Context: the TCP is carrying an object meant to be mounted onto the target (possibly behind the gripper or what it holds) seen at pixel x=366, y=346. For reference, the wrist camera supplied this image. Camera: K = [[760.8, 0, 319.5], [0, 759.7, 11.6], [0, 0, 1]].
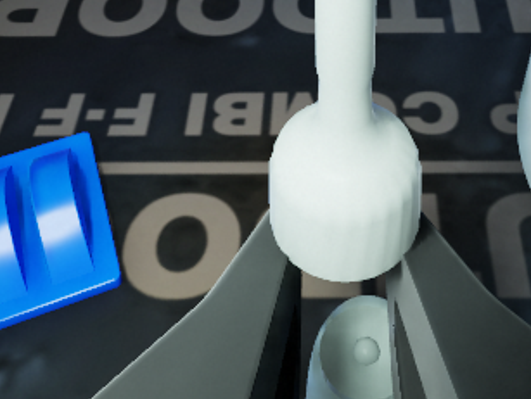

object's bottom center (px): (344, 214)
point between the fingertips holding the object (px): (343, 227)
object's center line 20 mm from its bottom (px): (345, 104)
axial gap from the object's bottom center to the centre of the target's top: 2.71 cm
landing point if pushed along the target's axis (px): (343, 315)
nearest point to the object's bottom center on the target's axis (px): (372, 248)
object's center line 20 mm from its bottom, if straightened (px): (345, 108)
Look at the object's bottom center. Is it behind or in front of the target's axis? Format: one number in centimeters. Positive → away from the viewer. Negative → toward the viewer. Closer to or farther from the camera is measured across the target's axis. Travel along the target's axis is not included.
0.43
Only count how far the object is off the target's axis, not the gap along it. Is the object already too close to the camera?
No
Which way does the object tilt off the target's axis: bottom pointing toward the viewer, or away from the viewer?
toward
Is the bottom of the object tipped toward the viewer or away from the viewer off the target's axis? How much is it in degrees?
2 degrees toward
